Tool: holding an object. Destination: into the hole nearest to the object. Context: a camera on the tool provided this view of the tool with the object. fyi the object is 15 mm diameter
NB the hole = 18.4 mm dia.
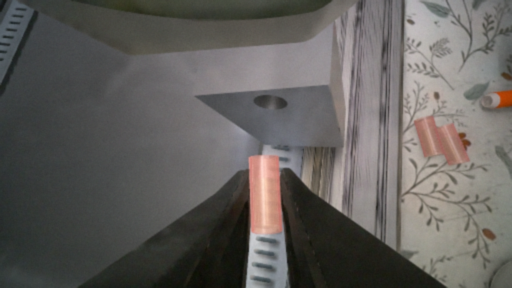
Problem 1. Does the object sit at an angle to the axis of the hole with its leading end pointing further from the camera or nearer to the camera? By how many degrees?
3° nearer
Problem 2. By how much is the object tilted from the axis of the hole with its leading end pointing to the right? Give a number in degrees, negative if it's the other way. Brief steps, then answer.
Leading end at (263, 156)
30 mm back along its center line: (266, 219)
If it were straight, that would be at (255, 219)
The difference has a component of 10.6 px to the right
At about 2.12 px/mm, that's 10.6 / 2.12 = 5.0 mm
Its tail end leans asin(5.0 / 30) = 10° that way, so its leading end points to the left
So: -10
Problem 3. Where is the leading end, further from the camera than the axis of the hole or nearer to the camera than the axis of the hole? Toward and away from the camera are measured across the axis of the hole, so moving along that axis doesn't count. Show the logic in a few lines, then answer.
Leading end at (263, 156), hole at (270, 102)
Gap along the axis ≈ 30.1 mm
Pushed straight in, it lands at (270, 101)
Its miss has a component of 1.7 px nearer to the camera
Scale that way ≈ 0.77 px/mm
Offset = 1.7 / 0.77 = 2.2 mm
So: nearer
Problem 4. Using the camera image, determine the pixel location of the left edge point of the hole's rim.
(253, 100)
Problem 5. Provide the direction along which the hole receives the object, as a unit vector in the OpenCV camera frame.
[0.13, -0.97, 0.22]
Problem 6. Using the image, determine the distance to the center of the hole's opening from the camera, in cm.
12.1 cm
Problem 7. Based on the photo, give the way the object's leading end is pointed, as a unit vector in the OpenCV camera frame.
[-0.03, -0.98, 0.17]
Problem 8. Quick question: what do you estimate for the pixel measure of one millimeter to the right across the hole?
1.9
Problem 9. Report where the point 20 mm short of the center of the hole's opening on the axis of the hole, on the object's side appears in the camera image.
(265, 138)
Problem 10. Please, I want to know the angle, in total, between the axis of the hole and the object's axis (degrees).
10
